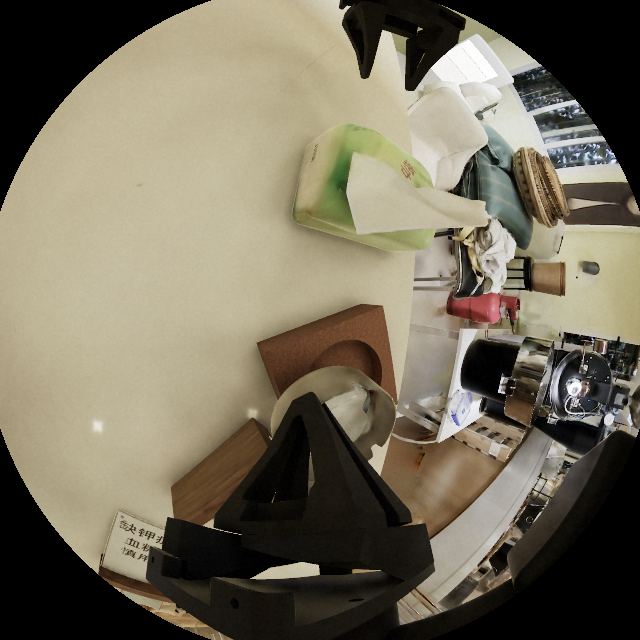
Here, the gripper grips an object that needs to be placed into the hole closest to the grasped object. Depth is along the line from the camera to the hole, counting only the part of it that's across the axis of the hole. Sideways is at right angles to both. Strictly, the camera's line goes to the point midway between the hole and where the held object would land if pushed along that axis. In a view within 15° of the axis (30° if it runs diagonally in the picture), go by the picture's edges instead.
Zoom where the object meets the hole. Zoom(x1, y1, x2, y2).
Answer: zoom(160, 290, 440, 570)
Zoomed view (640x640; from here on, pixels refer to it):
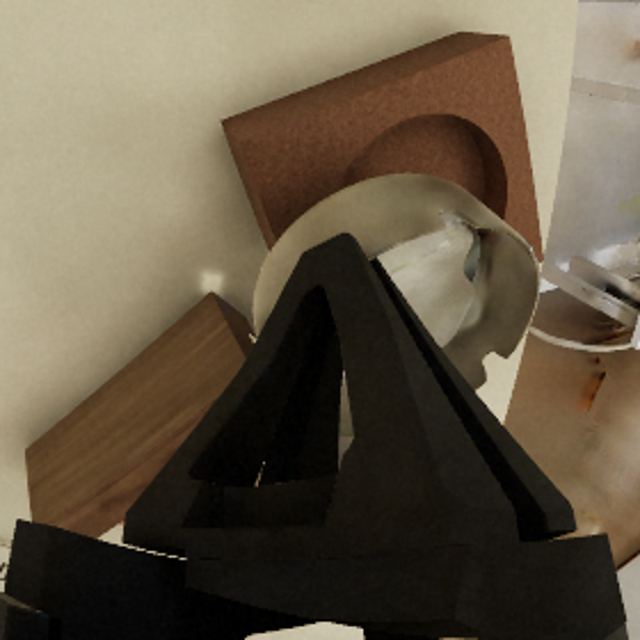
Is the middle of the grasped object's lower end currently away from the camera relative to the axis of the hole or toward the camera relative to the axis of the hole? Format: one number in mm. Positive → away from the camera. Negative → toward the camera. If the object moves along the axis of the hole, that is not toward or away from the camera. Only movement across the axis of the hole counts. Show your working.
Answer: Leading end at x=378, y=284, hole at x=425, y=218
Gap along the axis ≈ 28.0 mm
Pushed straight in, it lands at x=342, y=249
Its miss has a component of 44.1 px toward the camera
Scale that way ≈ 2.15 px/mm
Offset = 44.1 / 2.15 = 20.5 mm
Final answer: -20.5
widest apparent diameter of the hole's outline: 212 px
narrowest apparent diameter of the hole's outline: 165 px
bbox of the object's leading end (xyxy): [252, 171, 485, 372]
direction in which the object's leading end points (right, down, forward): [-0.39, -0.27, 0.88]
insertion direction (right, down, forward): [-0.43, -0.11, 0.89]
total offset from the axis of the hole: 34.9 mm
